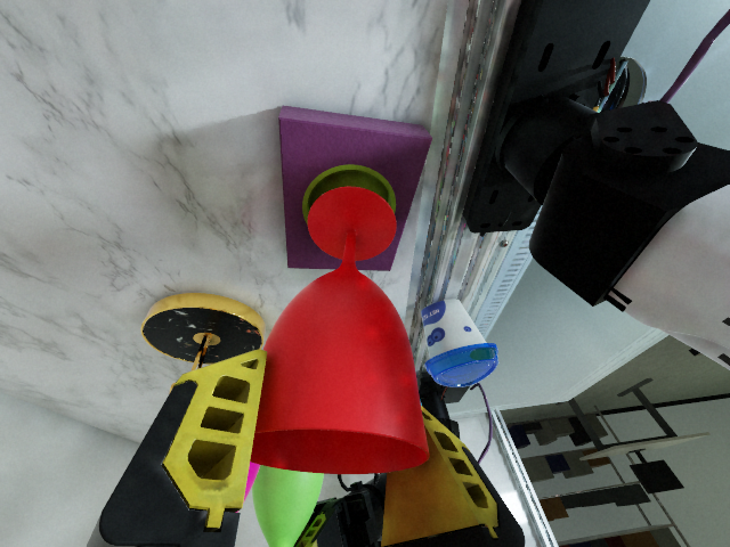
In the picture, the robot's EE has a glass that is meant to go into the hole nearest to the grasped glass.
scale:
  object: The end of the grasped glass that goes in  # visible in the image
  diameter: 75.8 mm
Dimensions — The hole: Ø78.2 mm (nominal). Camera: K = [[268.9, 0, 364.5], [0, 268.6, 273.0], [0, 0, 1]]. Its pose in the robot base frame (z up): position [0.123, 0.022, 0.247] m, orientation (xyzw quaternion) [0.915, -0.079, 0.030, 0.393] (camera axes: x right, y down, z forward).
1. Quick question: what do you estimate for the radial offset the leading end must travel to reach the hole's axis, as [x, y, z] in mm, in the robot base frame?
[0.3, -0.9, 0.0]
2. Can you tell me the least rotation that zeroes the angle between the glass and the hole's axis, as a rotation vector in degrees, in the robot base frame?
[2, 8, 0]
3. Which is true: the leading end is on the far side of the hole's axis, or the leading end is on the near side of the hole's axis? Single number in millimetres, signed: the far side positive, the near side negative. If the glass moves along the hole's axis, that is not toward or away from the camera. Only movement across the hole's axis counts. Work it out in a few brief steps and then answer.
Leading end at (352, 227), hole at (350, 210)
Gap along the axis ≈ 27.3 mm
Pushed straight in, it lands at (349, 209)
Its miss has a component of 0.8 px to the near side
Scale that way ≈ 0.93 px/mm
Offset = 0.8 / 0.93 = 0.9 mm
Answer: -0.9
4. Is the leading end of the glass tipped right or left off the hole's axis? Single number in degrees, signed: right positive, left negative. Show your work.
Leading end at (352, 227)
50 mm back along its center line: (348, 267)
If it were straight, that would be at (357, 267)
The difference has a component of 9.7 px left
At about 1.37 px/mm, that's 9.7 / 1.37 = 7.1 mm
Its rear end leans asin(7.1 / 50) = 8° that way, so its leading end points right
Answer: 8
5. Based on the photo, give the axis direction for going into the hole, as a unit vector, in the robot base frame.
[0.00, 0.00, -1.00]
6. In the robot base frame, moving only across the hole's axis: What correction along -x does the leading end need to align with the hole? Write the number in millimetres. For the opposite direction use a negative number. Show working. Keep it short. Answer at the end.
Move right ≈ 0.3 mm, along [1.00, -0.04, 0.00]
Move to the far side ≈ 0.9 mm, along [-0.04, -1.00, 0.00]
x: 0.3 × 1.0 + 0.9 × -0.04 = 0.3 mm
Answer: -0.3
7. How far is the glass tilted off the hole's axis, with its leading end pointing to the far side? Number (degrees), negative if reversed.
1
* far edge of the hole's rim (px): (354, 242)
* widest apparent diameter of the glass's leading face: 89 px
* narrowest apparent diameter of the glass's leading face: 73 px
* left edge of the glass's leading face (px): (308, 229)
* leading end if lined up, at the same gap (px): (352, 227)
